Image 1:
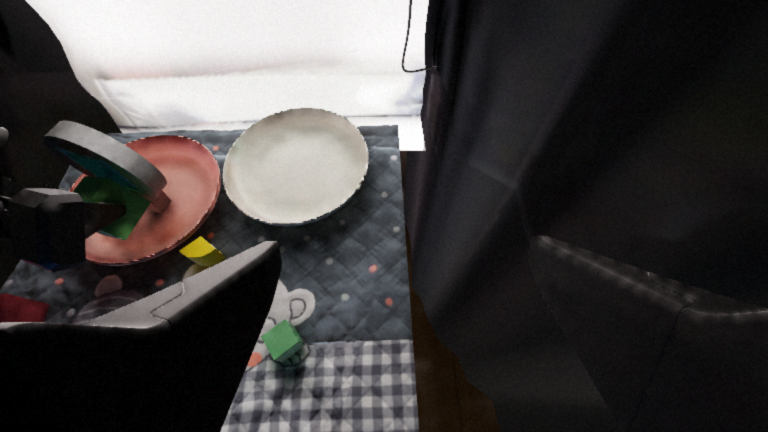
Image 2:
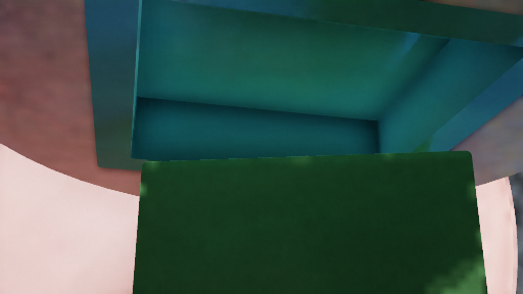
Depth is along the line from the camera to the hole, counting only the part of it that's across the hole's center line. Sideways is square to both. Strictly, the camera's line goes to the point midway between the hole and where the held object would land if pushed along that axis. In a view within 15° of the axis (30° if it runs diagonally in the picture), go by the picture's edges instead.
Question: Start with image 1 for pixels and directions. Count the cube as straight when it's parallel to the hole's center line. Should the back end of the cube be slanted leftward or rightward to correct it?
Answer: It should be slanted leftward.
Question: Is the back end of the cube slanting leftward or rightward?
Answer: It slants rightward.
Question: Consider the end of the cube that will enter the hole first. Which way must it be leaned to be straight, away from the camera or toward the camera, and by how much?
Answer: Away from the camera, 2°
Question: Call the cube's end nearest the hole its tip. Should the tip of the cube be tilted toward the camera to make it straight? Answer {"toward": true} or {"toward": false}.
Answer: {"toward": false}
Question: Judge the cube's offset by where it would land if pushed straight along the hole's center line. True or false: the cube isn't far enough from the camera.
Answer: False
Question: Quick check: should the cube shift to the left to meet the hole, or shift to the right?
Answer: It should shift to the left.
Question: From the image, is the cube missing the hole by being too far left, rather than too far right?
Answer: No
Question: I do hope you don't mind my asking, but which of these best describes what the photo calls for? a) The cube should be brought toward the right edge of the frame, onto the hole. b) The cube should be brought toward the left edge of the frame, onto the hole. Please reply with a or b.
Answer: b
